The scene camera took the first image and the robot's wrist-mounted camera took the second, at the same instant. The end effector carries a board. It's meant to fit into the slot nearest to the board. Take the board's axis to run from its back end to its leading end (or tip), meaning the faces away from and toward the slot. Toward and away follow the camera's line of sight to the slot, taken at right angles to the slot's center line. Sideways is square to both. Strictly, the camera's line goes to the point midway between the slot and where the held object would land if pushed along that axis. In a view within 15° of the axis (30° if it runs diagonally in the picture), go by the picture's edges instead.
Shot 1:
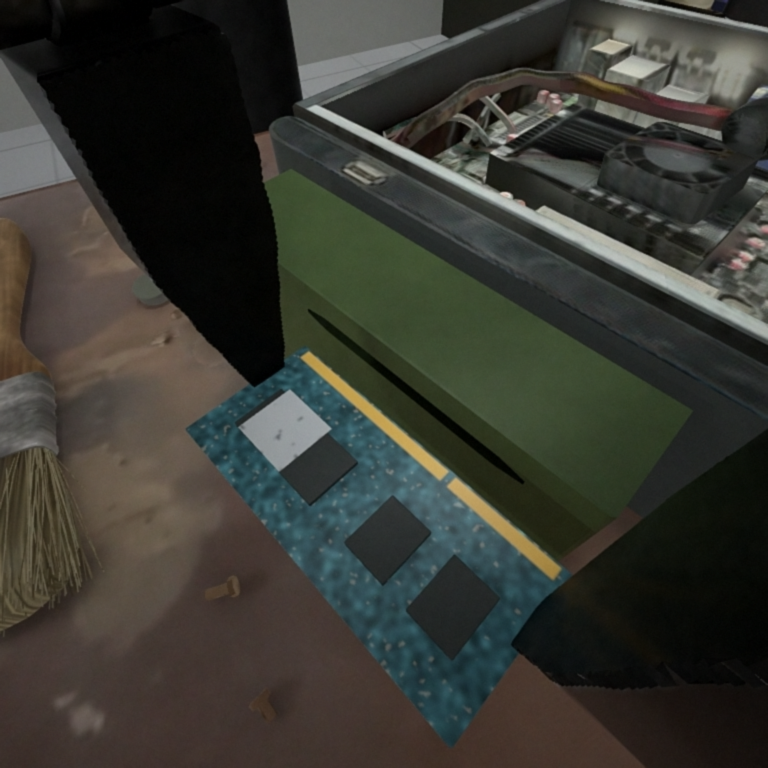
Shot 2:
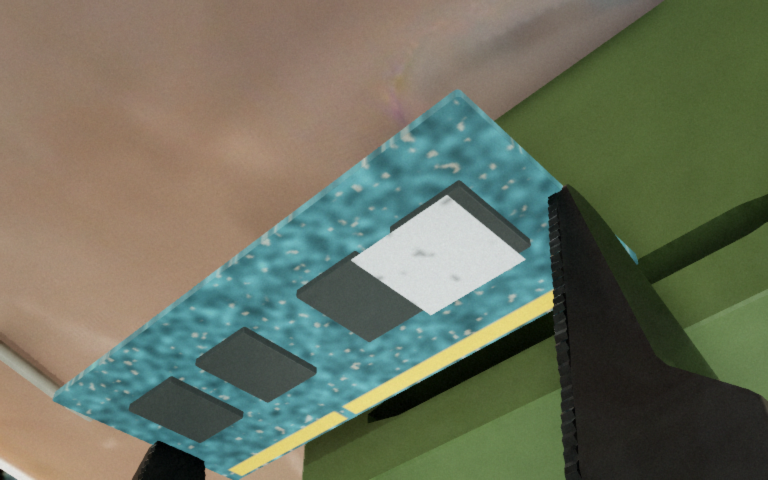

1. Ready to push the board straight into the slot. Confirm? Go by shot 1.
Not yet. Shift the board 11.3 mm up in the image and 14.3 mm farther from the camera. Then push it straight in.
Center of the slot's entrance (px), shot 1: (400, 384)
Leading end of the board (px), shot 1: (416, 442)
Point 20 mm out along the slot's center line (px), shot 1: (336, 438)
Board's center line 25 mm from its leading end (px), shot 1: (315, 536)
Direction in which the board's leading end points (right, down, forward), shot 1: [0.71, -0.58, 0.40]
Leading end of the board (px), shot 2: (405, 386)
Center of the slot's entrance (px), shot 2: (553, 320)
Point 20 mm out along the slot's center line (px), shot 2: (456, 243)
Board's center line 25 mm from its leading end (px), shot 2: (252, 294)
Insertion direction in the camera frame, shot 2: [0.69, 0.51, 0.51]
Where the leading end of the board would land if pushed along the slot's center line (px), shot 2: (466, 424)
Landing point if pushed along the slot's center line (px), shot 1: (457, 404)
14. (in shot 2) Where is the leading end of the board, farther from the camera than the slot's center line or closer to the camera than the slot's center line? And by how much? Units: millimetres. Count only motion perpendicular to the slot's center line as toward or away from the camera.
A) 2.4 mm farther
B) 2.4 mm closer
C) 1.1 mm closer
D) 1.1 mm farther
A
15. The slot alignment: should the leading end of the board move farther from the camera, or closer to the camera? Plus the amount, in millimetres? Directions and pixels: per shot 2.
Closer, 2.4 mm
